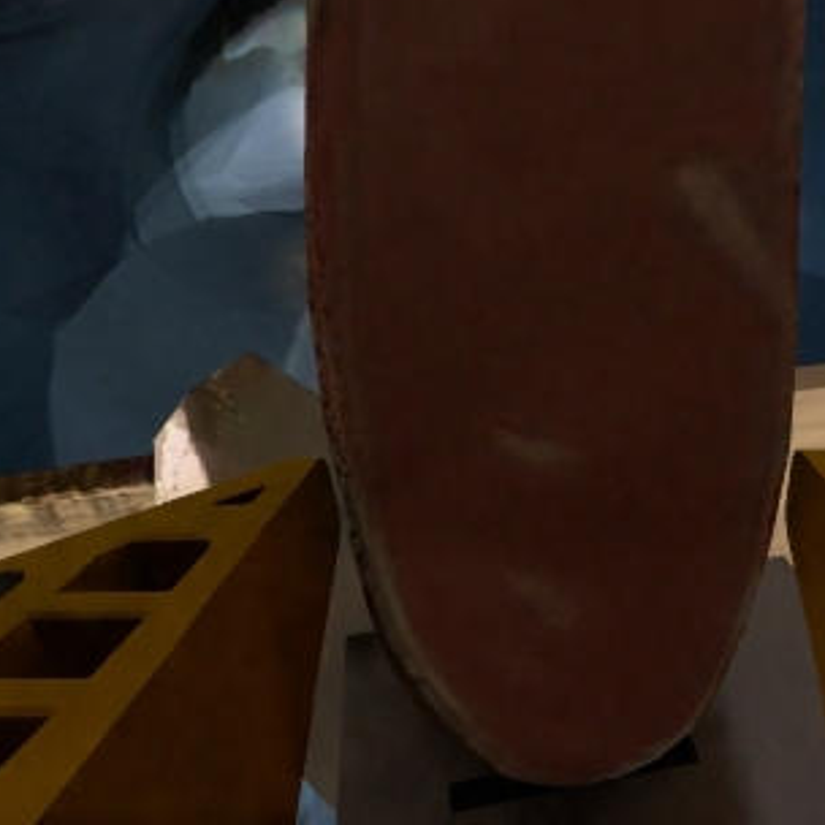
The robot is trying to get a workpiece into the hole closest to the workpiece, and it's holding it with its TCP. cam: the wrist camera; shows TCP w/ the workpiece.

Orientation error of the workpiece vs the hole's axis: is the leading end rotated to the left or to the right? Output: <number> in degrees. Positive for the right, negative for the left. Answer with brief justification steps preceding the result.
Leading end at (557, 777)
50 mm back along its center line: (558, 608)
If it were straight, that would be at (561, 587)
The difference has a component of 1.6 px to the left
At about 6.62 px/mm, that's 1.6 / 6.62 = 0.2 mm
Its back end leans asin(0.2 / 50) = 0° that way
Answer: 0
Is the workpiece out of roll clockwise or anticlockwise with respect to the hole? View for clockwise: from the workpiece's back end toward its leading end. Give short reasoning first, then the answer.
Across its leading end, its midline runs from (521, 776) to (593, 778)
Matched to the hole, that would run from (521, 785) to (591, 769)
So it's rolled about 12° clockwise
Answer: Clockwise
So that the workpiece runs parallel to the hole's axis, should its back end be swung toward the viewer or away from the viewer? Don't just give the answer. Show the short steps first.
Leading end at (557, 777)
50 mm back along its center line: (558, 608)
If it were straight, that would be at (561, 587)
The difference has a component of 20.4 px toward the viewer
At about 5.82 px/mm, that's 20.4 / 5.82 = 3.5 mm
Its back end leans asin(3.5 / 50) = 4° that way, so its leading end points away from the viewer
Answer: Away
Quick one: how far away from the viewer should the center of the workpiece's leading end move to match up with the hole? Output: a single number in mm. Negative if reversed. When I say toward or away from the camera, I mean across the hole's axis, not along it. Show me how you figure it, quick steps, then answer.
Leading end at (557, 777), hole at (575, 772)
Gap along the axis ≈ 1.5 mm
Pushed straight in, it lands at (557, 782)
Its miss has a component of 11.1 px toward the viewer
Scale that way ≈ 6.0 px/mm
Offset = 11.1 / 6.0 = 1.8 mm
Answer: 1.8
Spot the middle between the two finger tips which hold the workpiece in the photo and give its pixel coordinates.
(557, 476)
